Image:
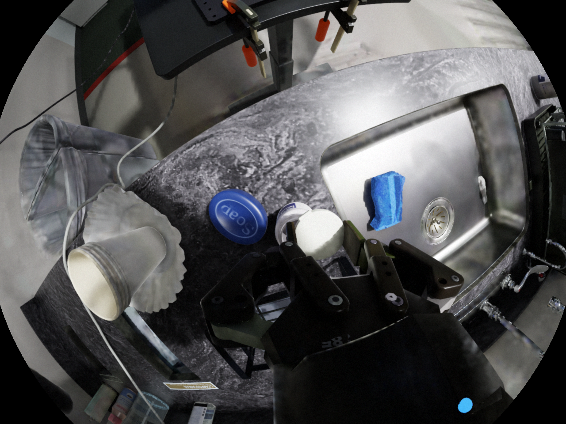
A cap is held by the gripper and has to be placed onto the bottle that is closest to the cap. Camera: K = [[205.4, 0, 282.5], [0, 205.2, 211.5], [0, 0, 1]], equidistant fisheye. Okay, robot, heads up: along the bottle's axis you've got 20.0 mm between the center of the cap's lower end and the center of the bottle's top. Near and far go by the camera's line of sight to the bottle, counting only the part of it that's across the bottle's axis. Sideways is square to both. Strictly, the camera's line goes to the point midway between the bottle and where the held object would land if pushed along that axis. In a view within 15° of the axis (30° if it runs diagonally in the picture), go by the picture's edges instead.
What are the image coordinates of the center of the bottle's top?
(299, 237)

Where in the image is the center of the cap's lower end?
(318, 233)

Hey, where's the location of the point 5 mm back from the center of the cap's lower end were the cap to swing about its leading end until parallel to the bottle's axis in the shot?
(319, 235)

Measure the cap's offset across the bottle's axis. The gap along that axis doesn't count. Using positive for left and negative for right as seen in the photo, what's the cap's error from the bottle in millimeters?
-17.4 mm

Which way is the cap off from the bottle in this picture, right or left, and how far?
Right, 17.4 mm

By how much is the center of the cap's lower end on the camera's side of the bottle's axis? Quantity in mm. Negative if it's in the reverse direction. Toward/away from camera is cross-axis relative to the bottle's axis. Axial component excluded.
+4.3
